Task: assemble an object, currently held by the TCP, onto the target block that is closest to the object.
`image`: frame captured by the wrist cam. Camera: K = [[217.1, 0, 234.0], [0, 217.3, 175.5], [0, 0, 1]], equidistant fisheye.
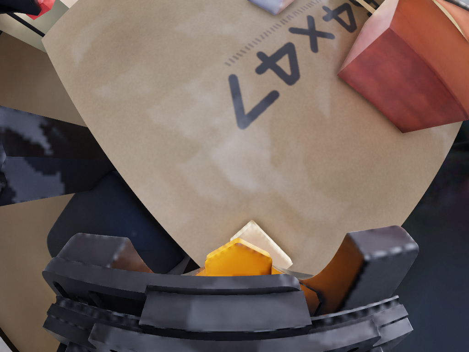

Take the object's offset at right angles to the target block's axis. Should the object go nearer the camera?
No
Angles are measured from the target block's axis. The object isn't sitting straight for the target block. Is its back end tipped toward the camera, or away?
Toward
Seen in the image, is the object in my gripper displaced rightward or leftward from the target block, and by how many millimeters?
Leftward, 22.0 mm
